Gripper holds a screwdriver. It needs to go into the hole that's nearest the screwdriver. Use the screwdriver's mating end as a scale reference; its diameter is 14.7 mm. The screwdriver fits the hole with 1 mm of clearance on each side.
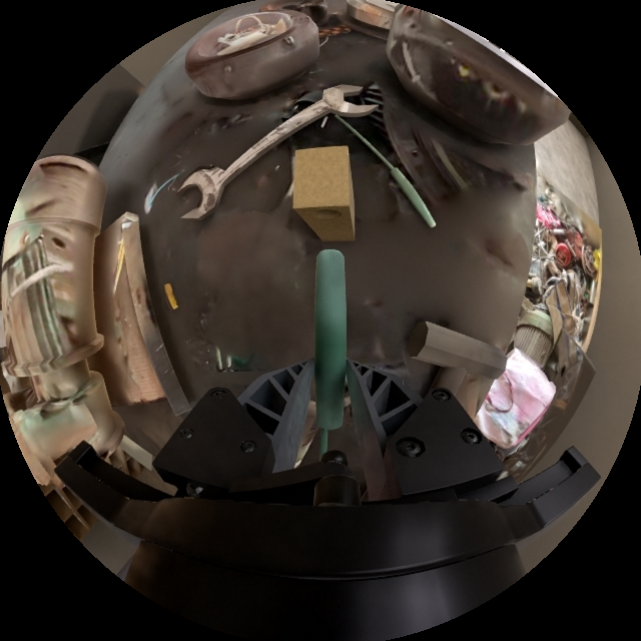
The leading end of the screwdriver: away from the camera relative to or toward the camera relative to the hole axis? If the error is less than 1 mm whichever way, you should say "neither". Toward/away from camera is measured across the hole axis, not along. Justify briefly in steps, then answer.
Leading end at (330, 250), hole at (326, 214)
Gap along the axis ≈ 22.0 mm
Pushed straight in, it lands at (330, 210)
Its miss has a component of 3.7 px toward the camera
Scale that way ≈ 0.57 px/mm
Offset = 3.7 / 0.57 = 6.5 mm
Answer: toward

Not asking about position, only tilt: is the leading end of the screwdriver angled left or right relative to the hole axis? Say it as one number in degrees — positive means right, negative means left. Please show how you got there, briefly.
Leading end at (330, 250)
50 mm back along its center line: (329, 348)
If it were straight, that would be at (329, 345)
The difference has a component of 0.6 px right
At about 1.93 px/mm, that's 0.6 / 1.93 = 0.3 mm
Its tail end leans asin(0.3 / 50) = 0° that way
Answer: 0

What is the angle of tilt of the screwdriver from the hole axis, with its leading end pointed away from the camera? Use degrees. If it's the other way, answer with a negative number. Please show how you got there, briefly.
If it were straight, the screwdriver would be seen about 81° from end-on
It's seen about 73° from end-on
Its tail end leans 81 - 73 = 8° toward the camera, so its leading end points away from the camera
Answer: 8

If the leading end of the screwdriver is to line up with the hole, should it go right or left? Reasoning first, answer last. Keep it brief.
Leading end at (330, 250), hole at (326, 214)
Gap along the axis ≈ 22.0 mm
Pushed straight in, it lands at (330, 210)
Its miss has a component of 3.5 px right
Scale that way ≈ 1.86 px/mm
Offset = 3.5 / 1.86 = 1.9 mm
Answer: left
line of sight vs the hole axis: 72°
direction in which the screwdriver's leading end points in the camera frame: [0.01, -1.00, -0.02]
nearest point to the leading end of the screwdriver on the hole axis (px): (326, 252)
